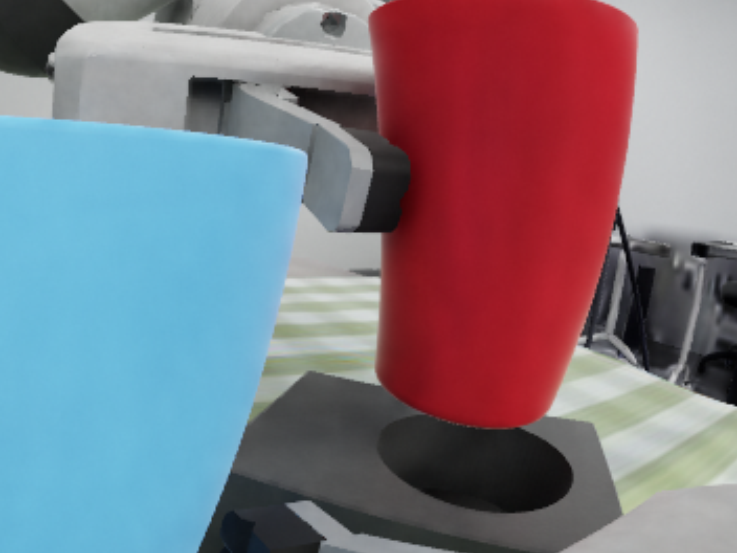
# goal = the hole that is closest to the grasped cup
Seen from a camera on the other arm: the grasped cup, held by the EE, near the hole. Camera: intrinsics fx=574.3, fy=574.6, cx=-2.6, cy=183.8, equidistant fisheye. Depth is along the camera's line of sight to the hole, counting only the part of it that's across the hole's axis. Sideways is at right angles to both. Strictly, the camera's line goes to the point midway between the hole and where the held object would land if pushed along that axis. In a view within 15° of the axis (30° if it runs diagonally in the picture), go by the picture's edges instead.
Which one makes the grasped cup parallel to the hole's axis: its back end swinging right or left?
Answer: Left
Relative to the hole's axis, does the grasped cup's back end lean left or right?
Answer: Right
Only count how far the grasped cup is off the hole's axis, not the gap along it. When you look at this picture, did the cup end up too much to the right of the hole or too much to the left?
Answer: left
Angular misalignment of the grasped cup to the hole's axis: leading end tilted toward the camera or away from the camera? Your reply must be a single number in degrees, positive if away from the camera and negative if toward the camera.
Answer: 2
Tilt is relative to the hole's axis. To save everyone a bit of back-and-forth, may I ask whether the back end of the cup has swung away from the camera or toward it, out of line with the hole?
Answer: Toward
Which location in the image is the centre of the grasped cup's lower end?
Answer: [462, 387]
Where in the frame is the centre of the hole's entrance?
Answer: [476, 455]
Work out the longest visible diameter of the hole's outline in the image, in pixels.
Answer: 200
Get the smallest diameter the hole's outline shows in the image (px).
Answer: 92
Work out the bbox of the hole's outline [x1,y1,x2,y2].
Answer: [376, 413, 572, 513]
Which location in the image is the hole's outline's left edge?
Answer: [380, 432]
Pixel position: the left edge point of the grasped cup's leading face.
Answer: [376, 366]
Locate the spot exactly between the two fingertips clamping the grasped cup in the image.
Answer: [507, 209]
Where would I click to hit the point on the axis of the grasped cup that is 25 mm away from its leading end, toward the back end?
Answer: [486, 283]
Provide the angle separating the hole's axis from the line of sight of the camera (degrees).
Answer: 67
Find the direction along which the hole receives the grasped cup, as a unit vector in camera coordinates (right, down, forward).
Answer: [-0.05, 1.00, 0.05]
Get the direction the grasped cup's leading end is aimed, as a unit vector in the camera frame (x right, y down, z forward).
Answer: [-0.04, 0.99, 0.10]
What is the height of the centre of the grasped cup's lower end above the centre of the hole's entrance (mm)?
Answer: 16
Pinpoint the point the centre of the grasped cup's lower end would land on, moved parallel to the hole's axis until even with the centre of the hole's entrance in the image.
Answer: [445, 450]
